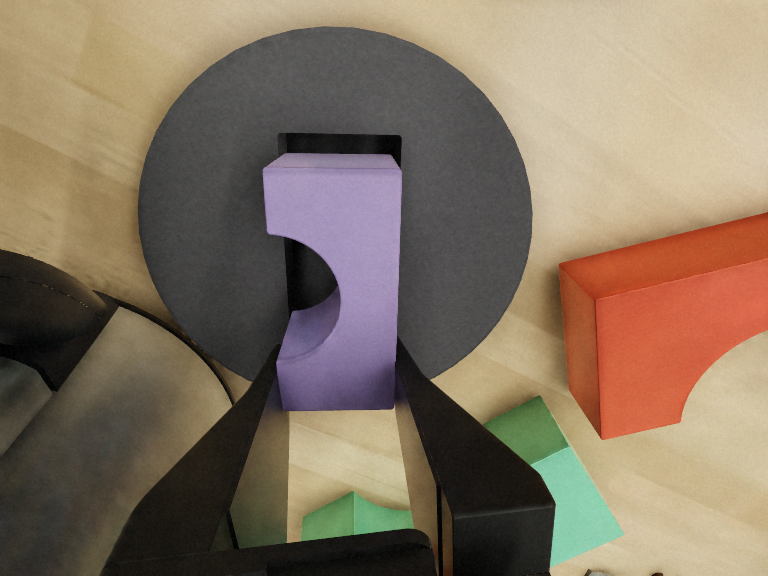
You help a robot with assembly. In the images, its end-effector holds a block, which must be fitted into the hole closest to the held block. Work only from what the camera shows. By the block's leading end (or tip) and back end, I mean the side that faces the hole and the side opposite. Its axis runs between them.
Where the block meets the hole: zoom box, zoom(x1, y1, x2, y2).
zoom(120, 0, 510, 390)
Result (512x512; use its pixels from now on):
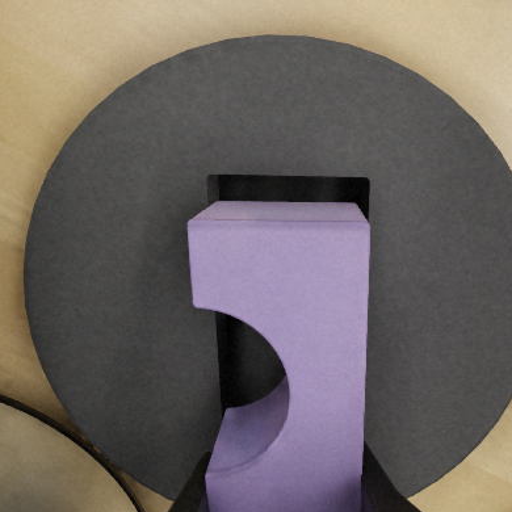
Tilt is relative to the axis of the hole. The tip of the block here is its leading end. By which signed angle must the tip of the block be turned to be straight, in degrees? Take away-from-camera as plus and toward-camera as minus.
-4°
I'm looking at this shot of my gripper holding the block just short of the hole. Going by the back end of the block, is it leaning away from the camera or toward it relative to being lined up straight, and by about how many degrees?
Toward the camera, 4°
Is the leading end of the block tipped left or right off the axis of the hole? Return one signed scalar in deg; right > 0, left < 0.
1
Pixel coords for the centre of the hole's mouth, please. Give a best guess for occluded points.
(290, 325)
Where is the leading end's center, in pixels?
(288, 343)
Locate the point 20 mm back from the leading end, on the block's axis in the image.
(285, 368)
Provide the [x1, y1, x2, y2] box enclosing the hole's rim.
[206, 173, 370, 447]
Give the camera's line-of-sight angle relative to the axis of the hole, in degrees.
21°
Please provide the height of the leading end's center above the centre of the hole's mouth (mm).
4 mm
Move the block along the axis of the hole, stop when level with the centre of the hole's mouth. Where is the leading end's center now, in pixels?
(288, 337)
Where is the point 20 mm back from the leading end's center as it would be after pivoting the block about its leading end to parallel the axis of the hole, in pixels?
(286, 374)
